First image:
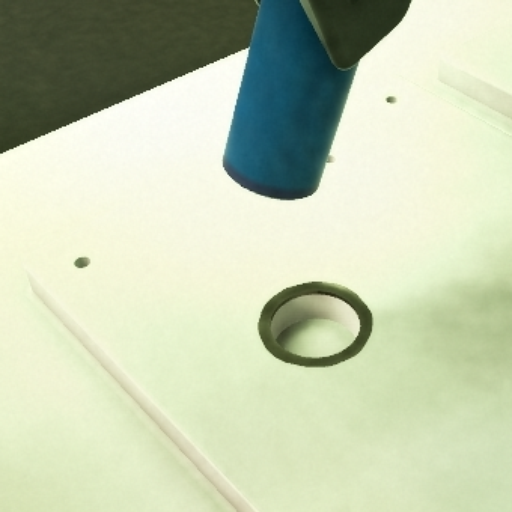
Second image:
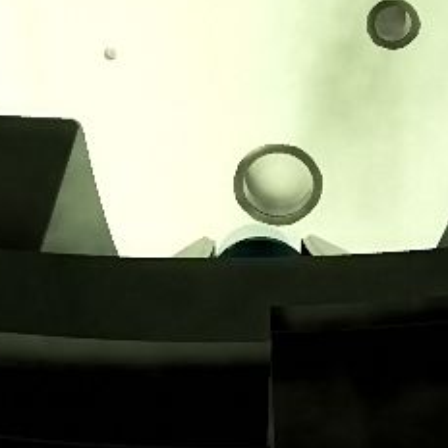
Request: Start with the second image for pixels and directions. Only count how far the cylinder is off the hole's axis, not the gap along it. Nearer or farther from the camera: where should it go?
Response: nearer
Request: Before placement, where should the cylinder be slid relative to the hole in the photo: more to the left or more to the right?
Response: It should be slid more to the right.
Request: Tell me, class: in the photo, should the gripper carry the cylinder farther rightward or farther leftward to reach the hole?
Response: It should carry it farther rightward.
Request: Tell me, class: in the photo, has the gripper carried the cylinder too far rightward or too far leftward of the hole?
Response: It has carried it too far leftward.
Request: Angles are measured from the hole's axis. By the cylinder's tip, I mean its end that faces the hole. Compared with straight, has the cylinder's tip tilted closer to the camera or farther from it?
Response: Farther from the camera.
